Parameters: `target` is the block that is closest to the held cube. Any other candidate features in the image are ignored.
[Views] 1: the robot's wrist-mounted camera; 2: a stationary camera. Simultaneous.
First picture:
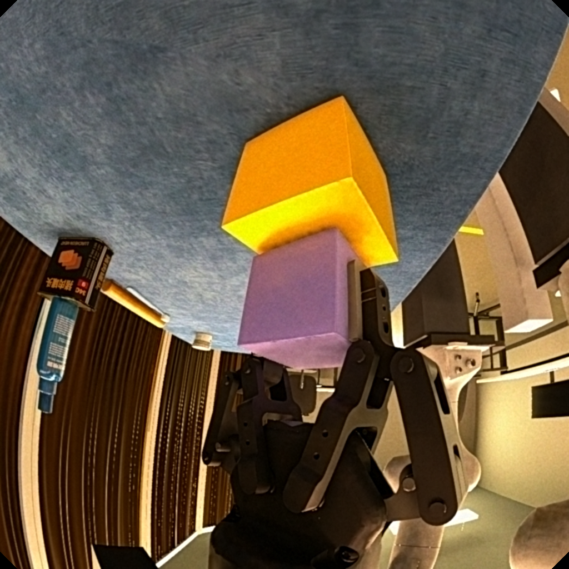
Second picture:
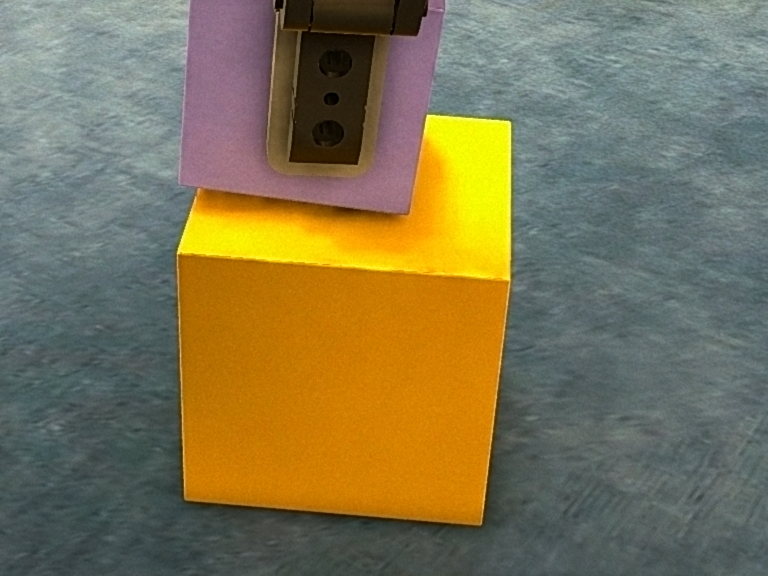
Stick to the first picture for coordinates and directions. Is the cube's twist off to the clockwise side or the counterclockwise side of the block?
counterclockwise
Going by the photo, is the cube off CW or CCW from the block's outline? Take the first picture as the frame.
It's off 2° CCW.
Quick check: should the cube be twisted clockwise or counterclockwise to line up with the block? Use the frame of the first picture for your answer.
clockwise
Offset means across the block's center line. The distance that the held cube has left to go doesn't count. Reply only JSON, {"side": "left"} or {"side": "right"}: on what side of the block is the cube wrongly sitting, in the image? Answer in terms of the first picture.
{"side": "right"}
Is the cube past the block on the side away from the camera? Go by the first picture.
Yes
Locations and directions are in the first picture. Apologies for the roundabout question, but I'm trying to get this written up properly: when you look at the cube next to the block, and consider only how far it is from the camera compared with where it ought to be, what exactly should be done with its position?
Move it closer to the camera
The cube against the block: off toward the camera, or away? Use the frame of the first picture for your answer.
away
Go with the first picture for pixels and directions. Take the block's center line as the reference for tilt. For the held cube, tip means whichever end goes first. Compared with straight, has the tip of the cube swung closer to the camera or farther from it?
farther
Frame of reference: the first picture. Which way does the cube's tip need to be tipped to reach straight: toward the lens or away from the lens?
Toward the lens, by 6°.
